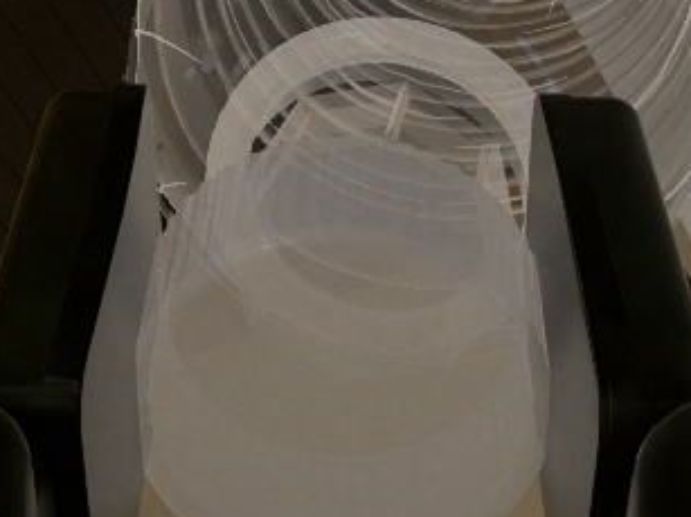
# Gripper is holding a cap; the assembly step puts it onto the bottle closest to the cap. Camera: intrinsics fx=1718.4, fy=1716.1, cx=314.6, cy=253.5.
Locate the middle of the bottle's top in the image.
[365, 258]
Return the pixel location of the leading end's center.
[342, 313]
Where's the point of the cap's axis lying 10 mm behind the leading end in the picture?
[339, 391]
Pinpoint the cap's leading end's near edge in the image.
[396, 139]
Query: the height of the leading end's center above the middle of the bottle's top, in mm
14.7
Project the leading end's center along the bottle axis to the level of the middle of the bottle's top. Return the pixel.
[369, 227]
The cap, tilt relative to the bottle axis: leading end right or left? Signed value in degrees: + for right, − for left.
-8
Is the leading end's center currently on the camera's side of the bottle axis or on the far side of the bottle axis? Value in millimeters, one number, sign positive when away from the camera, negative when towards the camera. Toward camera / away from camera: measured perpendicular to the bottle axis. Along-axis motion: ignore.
-2.8
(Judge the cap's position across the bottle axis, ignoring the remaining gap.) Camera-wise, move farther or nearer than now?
Farther
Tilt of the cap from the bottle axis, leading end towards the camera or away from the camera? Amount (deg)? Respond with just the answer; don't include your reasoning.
1° towards
